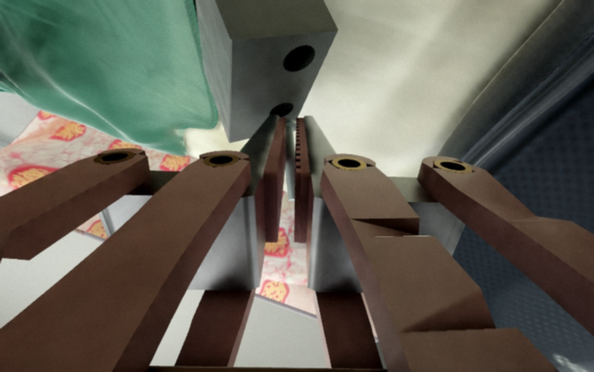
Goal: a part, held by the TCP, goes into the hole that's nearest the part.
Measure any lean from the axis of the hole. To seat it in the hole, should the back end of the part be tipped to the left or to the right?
right
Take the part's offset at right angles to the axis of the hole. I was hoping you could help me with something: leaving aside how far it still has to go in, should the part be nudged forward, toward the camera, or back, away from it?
forward
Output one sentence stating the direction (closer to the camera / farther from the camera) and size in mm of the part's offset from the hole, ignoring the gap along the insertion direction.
The part is 2.4 mm farther from the camera.
